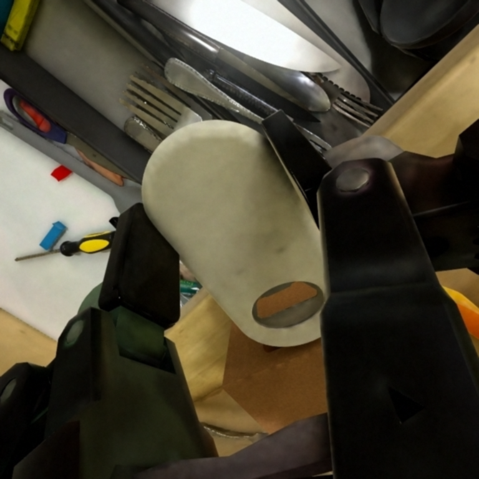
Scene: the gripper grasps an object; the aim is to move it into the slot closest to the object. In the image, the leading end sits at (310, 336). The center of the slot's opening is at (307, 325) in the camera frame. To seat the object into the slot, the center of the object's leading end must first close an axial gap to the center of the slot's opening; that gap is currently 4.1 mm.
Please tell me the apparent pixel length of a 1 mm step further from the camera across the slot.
1.4

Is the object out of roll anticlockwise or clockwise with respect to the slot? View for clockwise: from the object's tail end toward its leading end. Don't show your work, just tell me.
Anticlockwise

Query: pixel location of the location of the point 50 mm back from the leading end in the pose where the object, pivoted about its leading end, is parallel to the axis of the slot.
(251, 258)

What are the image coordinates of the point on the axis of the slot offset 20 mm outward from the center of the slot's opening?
(287, 299)

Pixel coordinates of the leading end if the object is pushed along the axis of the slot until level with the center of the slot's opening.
(314, 341)

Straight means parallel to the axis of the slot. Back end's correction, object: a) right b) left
b

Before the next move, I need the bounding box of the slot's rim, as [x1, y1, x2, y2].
[262, 299, 358, 351]

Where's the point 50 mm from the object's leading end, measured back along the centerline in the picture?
(260, 261)

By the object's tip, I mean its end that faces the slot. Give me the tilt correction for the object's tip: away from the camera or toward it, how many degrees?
Toward the camera, 7°

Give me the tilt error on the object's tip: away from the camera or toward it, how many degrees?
Away from the camera, 7°

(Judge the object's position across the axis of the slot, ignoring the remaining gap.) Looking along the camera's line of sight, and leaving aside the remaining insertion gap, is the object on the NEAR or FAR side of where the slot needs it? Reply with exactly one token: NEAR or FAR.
NEAR

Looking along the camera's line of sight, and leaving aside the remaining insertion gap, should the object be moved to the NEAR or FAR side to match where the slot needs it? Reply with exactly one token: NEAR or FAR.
FAR

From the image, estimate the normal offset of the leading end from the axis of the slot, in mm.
12.0 mm
